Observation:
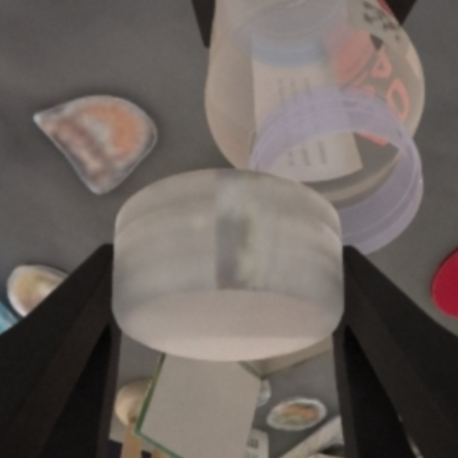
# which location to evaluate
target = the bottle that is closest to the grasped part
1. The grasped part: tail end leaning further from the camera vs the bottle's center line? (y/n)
yes
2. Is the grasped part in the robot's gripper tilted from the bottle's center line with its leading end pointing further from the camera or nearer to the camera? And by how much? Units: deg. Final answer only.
nearer, 18 degrees
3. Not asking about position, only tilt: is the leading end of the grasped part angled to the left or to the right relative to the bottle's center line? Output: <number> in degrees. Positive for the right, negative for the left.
2
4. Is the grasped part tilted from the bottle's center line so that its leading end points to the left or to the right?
right
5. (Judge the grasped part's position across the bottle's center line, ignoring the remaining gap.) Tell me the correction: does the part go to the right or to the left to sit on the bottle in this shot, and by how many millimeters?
To the right, 22.2 millimeters
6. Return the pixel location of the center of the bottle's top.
(339, 201)
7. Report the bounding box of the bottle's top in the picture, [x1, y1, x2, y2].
[253, 127, 423, 262]
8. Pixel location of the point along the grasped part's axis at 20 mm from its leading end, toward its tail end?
(227, 328)
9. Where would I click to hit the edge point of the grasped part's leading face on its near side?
(210, 164)
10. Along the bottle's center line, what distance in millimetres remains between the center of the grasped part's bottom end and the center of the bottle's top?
8.0 mm
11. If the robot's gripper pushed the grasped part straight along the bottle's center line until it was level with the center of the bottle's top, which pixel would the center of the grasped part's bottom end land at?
(228, 203)
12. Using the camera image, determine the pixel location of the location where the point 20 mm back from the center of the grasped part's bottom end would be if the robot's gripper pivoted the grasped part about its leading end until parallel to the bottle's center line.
(226, 308)
